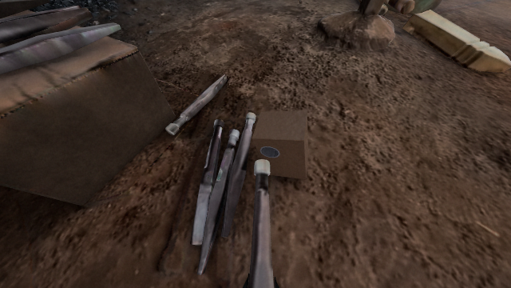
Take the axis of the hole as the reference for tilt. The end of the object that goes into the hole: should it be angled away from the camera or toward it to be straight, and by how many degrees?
Toward the camera, 7°

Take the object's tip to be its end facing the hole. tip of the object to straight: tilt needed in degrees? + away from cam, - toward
-7°

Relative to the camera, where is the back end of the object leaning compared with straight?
Toward the camera

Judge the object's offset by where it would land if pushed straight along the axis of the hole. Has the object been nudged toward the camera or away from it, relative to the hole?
Away from it

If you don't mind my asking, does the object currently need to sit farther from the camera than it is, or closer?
closer

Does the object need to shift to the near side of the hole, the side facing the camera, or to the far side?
near

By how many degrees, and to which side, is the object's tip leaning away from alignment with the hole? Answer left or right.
12 degrees, left

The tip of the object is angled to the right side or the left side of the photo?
It is angled to the left side.

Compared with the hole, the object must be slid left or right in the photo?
Right
